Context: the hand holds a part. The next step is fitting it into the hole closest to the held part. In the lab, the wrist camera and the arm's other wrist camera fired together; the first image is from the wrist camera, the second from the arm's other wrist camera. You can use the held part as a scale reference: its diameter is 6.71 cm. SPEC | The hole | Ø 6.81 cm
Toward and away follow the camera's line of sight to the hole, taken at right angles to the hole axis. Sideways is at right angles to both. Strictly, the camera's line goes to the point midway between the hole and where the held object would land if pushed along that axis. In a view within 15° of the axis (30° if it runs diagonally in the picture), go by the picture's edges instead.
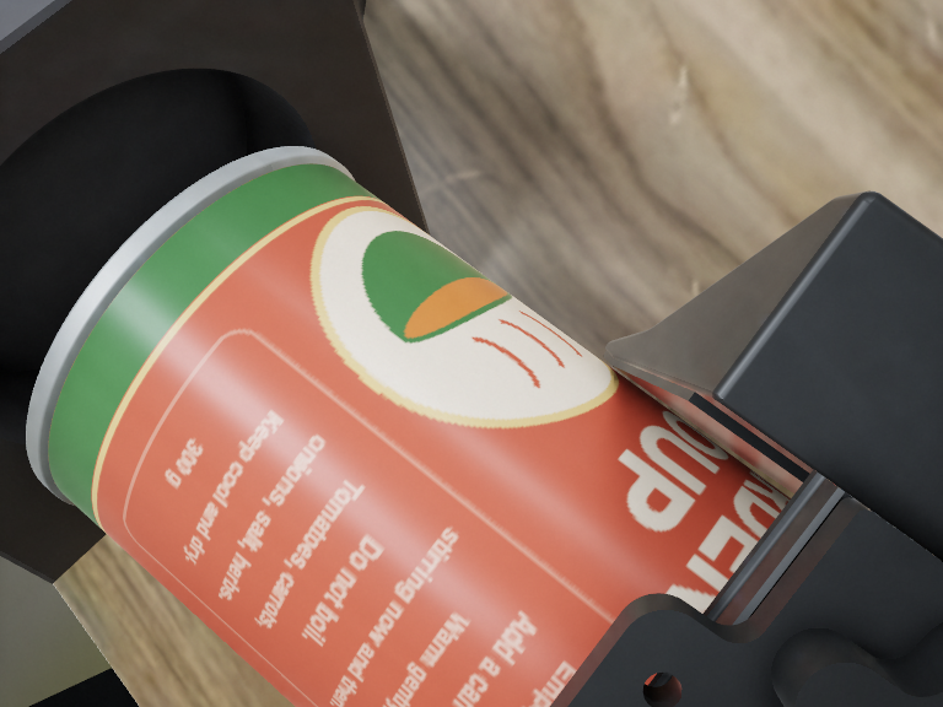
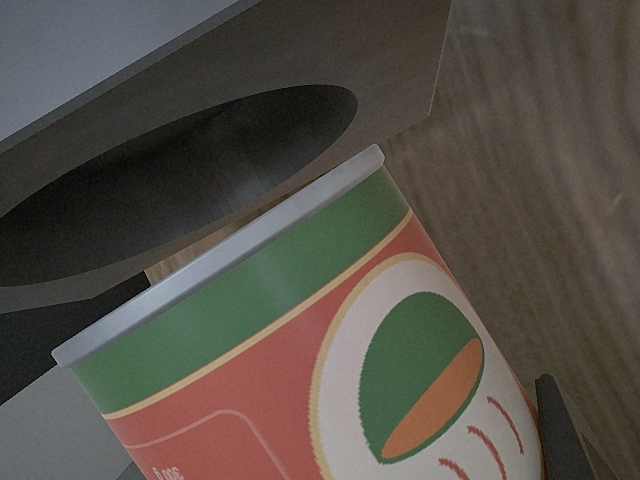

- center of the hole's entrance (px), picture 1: (152, 272)
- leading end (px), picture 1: (206, 328)
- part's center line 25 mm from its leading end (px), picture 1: (322, 422)
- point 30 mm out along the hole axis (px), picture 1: (272, 383)
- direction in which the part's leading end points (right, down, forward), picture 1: [-0.77, -0.58, 0.25]
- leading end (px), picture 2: (220, 242)
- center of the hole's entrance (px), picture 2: (182, 196)
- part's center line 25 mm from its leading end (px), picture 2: (294, 353)
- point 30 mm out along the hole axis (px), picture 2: (260, 353)
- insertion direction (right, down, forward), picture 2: [-0.46, -0.89, 0.07]
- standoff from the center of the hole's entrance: 9 mm
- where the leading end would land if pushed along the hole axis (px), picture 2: (199, 199)
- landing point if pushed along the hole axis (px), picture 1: (173, 297)
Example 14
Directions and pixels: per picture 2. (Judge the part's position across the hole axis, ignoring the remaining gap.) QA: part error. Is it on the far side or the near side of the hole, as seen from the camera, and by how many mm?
Far side, 7 mm
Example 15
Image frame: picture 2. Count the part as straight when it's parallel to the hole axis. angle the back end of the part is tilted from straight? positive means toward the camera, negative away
-8°
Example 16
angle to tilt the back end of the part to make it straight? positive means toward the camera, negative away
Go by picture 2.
+8°
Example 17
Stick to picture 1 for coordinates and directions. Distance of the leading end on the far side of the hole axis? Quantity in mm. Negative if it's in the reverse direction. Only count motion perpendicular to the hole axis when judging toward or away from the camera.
8
